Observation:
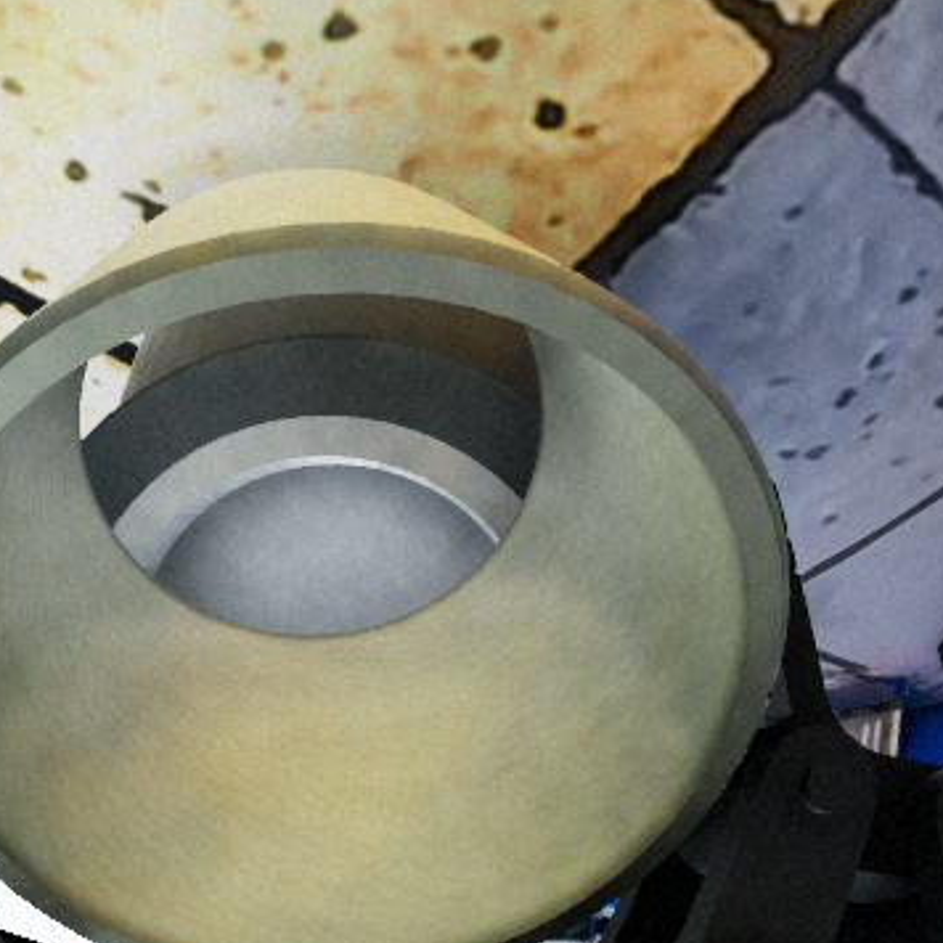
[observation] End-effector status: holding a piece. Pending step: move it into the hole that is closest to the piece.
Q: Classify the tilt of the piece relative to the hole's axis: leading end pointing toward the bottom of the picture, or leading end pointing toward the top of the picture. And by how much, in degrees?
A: up, 26°
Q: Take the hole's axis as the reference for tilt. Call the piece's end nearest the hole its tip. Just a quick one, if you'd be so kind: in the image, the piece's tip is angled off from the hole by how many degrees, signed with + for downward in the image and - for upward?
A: -26°
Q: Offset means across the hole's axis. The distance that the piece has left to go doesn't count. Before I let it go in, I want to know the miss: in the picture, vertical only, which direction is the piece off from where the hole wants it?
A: Up
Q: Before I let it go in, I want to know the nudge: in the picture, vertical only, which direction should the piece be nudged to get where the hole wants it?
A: Down
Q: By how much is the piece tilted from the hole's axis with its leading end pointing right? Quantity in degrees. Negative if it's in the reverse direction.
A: -7
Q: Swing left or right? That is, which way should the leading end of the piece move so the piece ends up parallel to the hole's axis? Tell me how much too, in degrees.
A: right, 7°
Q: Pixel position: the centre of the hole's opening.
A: [323, 671]
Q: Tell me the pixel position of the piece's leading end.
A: [312, 435]
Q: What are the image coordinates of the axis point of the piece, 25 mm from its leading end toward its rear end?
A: [320, 514]
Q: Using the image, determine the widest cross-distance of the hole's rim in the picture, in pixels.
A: 435 px
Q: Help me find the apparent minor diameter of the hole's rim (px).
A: 415 px
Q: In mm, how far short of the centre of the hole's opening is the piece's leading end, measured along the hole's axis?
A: Unclear when looking along the axis: roughly 16 to 32 mm. A look from the side would help.
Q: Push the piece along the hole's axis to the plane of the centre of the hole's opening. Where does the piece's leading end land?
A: [331, 455]
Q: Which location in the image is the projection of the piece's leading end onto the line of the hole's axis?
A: [301, 702]
